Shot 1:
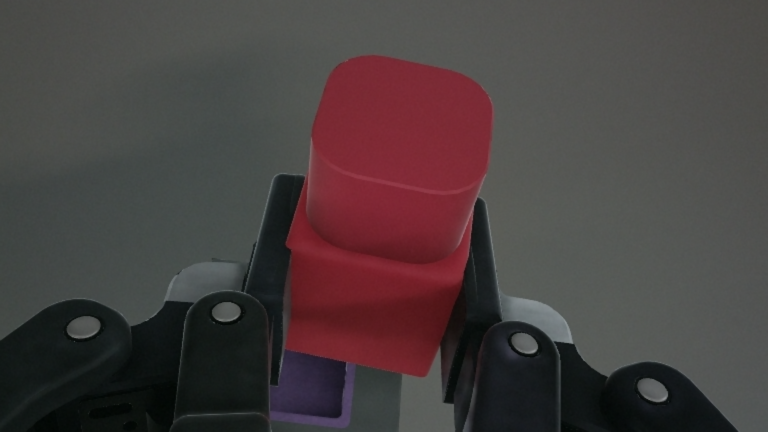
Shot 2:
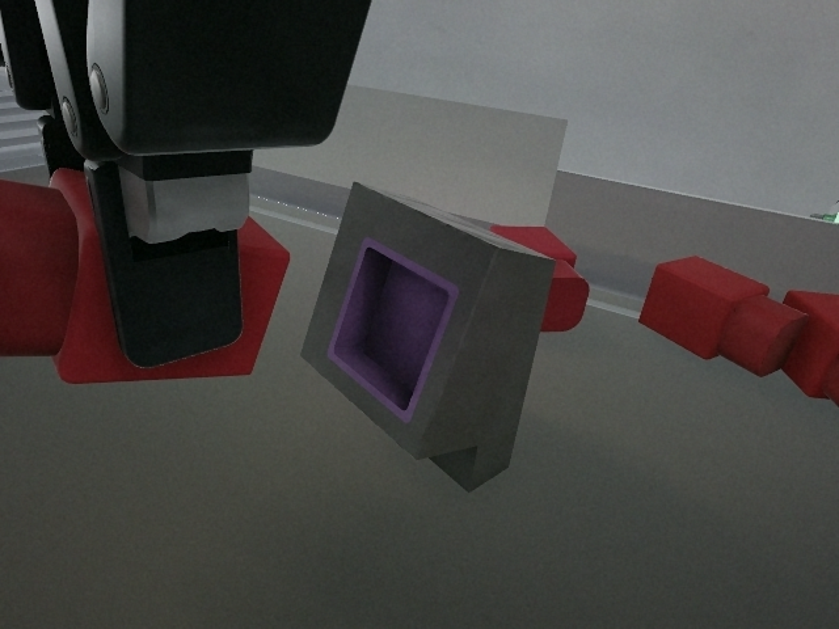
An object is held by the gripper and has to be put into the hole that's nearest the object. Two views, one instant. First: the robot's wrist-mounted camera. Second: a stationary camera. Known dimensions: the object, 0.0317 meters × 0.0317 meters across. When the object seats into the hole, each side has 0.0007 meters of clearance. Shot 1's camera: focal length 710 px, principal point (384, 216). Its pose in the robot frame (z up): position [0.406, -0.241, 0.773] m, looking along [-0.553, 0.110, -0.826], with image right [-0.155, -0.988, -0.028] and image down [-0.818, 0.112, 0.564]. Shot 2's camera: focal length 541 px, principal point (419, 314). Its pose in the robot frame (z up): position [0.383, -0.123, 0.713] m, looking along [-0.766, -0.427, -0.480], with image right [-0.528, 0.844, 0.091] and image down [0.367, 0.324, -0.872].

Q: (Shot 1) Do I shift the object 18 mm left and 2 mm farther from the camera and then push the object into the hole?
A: No. Turn the object 5 deg counterclockwise, as seen from its back end. Then make that move, and guide it straight in.
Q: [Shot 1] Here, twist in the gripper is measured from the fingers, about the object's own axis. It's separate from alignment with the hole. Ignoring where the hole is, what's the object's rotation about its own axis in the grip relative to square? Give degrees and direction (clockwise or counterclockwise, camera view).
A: 6° clockwise
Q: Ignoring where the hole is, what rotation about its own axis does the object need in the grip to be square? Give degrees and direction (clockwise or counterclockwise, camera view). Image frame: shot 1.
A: 6° counterclockwise
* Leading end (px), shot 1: (366, 300)
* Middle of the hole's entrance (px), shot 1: (284, 349)
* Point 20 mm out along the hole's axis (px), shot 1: (285, 312)
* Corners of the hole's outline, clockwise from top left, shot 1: (233, 287), (354, 302), (340, 419), (206, 403)
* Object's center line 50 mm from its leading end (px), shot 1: (399, 150)
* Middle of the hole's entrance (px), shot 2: (385, 325)
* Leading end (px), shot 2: (241, 285)
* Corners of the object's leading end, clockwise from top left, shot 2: (232, 199), (292, 254), (250, 377), (200, 310)
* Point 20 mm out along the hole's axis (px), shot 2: (324, 324)
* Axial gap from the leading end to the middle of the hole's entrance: 33 mm
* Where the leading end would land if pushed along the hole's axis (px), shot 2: (346, 294)
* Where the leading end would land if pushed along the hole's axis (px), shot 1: (354, 362)
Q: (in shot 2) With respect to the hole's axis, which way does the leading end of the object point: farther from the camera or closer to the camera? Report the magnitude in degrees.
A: Closer, 1 deg
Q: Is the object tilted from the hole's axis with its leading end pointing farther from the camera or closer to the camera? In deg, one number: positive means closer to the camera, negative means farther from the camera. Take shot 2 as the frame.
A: 1
